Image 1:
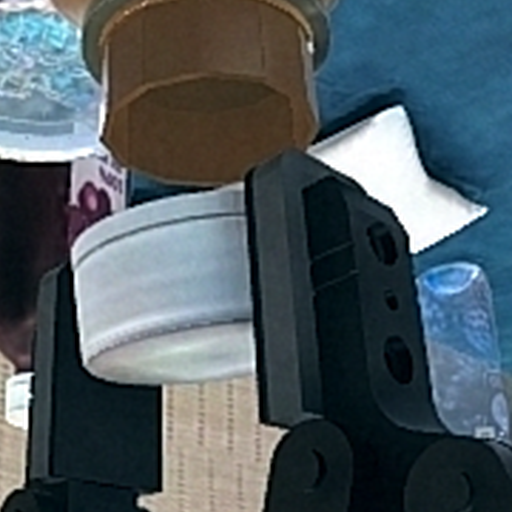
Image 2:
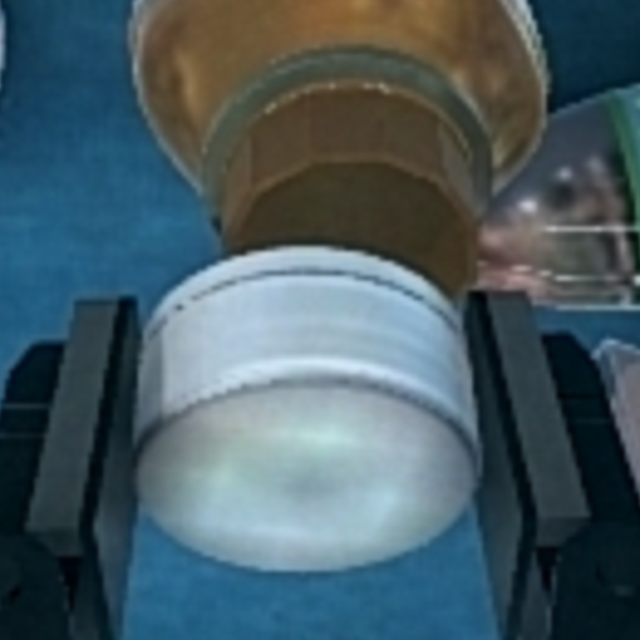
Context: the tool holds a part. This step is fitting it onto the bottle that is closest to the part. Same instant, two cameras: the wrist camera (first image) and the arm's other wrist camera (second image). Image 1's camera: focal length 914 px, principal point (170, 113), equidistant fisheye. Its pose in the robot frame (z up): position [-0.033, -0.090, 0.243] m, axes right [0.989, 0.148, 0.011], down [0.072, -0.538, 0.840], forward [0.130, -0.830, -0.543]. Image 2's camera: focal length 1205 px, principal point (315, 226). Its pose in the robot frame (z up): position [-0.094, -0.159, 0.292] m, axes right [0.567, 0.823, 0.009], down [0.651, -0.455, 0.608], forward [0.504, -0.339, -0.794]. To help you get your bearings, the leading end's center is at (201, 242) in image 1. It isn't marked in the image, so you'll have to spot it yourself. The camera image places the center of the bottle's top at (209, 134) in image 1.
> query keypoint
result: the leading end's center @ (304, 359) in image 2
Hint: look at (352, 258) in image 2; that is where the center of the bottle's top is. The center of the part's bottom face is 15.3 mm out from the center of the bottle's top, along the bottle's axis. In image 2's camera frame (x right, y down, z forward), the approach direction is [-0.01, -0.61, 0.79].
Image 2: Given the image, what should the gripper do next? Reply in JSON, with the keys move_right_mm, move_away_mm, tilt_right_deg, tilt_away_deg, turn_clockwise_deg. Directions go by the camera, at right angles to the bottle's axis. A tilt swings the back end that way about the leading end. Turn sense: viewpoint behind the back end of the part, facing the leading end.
{"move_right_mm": 6.6, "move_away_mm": -3.7, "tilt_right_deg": 0, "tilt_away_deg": -7, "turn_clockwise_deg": 0}
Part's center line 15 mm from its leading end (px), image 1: (213, 333)
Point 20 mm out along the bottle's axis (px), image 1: (214, 249)
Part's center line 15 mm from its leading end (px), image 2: (306, 460)
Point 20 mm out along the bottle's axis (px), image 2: (358, 362)
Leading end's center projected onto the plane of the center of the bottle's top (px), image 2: (304, 280)
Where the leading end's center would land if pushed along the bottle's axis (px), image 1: (198, 158)
